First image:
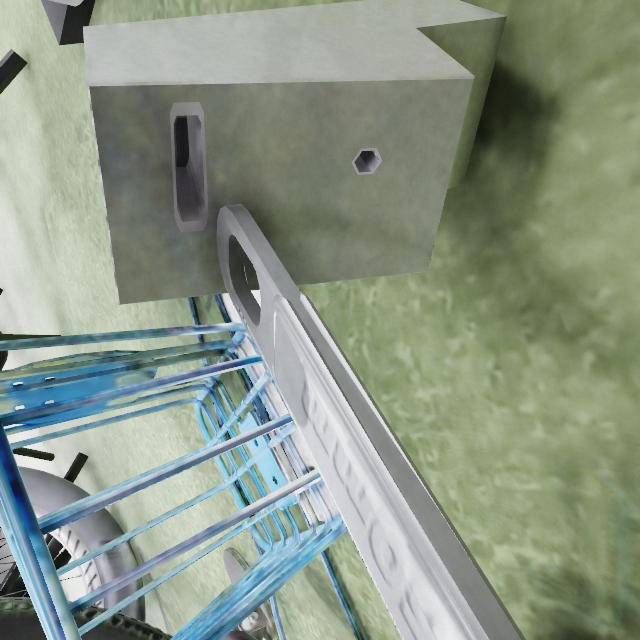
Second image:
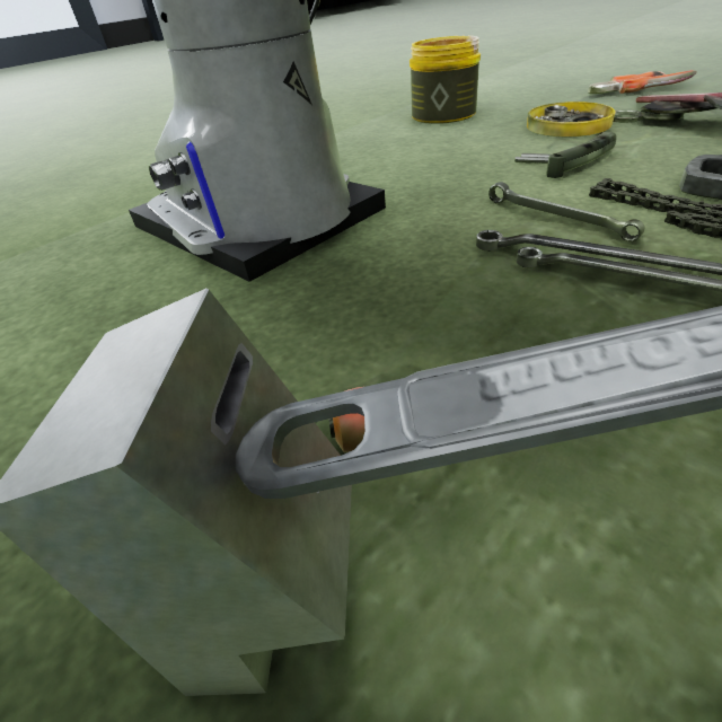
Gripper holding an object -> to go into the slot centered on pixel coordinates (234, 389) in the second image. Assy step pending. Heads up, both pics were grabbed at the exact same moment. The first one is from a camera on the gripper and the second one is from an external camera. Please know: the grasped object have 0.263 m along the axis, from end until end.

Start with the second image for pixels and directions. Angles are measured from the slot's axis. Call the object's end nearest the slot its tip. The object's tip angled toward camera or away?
toward
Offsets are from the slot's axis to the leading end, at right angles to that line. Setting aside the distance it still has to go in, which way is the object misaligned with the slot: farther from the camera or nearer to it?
Nearer
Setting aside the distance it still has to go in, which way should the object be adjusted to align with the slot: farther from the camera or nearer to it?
Farther
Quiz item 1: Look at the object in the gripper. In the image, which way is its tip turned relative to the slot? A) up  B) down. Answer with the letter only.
A
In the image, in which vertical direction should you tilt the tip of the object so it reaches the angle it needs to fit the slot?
Down
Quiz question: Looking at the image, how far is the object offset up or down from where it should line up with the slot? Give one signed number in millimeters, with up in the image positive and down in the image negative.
-15.8 mm
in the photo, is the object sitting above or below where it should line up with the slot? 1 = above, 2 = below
2
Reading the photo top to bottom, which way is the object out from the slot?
Toward the bottom
